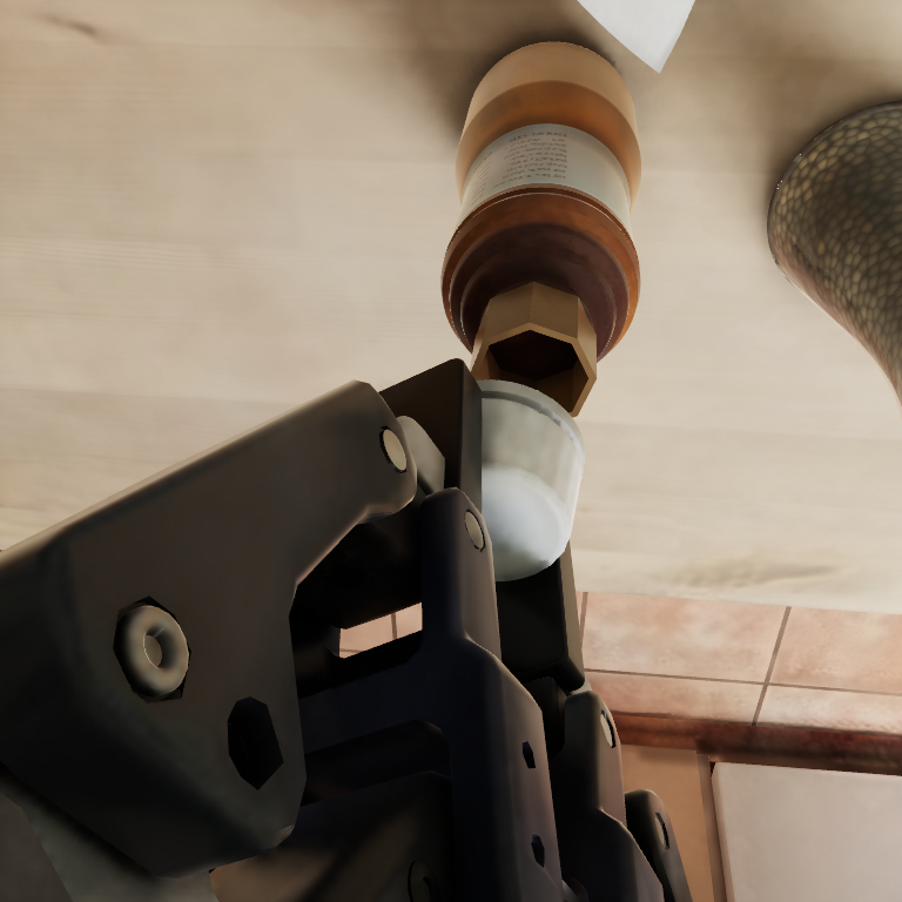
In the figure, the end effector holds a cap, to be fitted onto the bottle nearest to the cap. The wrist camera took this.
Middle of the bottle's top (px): [531, 378]
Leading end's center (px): [498, 448]
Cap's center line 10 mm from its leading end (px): [489, 487]
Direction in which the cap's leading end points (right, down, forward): [0.17, -0.65, 0.74]
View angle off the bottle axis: 33°

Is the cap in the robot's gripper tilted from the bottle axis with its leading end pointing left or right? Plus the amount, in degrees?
3° right

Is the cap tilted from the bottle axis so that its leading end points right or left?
Right

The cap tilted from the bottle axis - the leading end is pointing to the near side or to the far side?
Near side

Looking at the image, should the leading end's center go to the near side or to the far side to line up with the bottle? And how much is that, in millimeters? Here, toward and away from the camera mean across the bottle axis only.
0.4 mm to the near side
